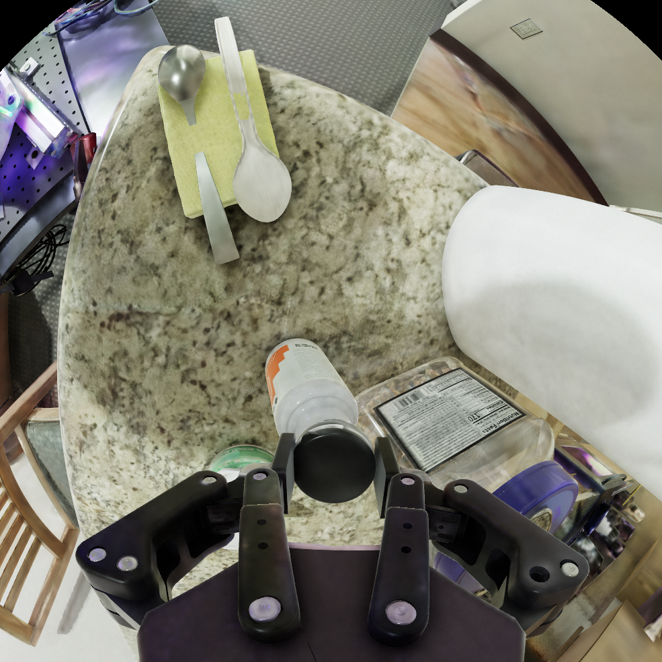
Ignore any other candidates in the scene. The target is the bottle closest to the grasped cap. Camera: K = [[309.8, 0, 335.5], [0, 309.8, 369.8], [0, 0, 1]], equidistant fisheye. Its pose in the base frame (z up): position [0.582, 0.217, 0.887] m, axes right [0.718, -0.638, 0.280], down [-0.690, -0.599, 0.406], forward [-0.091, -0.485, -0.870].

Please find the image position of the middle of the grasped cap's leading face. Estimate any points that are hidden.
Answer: [333, 456]
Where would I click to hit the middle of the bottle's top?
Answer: [328, 444]
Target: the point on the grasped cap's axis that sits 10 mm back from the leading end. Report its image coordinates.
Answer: [333, 466]
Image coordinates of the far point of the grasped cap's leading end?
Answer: [345, 488]
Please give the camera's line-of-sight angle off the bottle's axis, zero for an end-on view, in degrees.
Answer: 41
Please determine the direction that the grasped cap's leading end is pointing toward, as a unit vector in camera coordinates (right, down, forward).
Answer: [0.02, -0.20, 0.98]
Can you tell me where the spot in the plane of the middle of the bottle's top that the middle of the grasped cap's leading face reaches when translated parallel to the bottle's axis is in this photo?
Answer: [328, 444]
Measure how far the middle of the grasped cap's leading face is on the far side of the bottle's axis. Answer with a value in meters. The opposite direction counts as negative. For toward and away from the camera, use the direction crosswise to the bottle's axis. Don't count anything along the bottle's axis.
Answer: +0.001
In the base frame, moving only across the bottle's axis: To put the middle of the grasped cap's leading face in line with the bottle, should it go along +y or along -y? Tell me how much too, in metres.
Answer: 0.000 m
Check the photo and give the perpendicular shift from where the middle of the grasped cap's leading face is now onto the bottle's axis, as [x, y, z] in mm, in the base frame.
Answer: [0.4, 0.4, 0.0]
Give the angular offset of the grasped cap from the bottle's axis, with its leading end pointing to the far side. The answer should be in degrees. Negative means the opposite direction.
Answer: +18
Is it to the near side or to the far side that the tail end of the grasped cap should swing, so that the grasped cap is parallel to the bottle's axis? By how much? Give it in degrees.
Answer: 18° to the far side
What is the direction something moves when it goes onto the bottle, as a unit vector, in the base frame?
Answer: [0.00, 0.00, -1.00]
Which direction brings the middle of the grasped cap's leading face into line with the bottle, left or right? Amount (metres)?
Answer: 0.000 m
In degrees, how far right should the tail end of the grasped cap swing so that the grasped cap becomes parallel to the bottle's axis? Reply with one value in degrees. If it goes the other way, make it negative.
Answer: +12
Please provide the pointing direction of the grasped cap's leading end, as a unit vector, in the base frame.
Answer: [0.06, -0.36, -0.93]
